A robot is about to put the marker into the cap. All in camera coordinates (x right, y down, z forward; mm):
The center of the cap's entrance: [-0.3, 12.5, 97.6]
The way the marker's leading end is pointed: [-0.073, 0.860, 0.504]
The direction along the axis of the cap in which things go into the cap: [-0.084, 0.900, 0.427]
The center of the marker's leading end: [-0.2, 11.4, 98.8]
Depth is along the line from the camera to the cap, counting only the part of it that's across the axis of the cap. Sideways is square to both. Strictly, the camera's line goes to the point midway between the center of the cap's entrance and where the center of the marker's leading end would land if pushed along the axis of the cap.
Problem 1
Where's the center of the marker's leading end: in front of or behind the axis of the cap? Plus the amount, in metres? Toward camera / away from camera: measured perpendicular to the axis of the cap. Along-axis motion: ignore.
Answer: 0.002 m behind

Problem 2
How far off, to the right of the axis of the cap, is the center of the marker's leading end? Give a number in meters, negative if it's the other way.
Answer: 0.000

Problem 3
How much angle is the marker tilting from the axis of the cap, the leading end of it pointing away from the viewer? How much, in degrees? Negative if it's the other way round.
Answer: 5
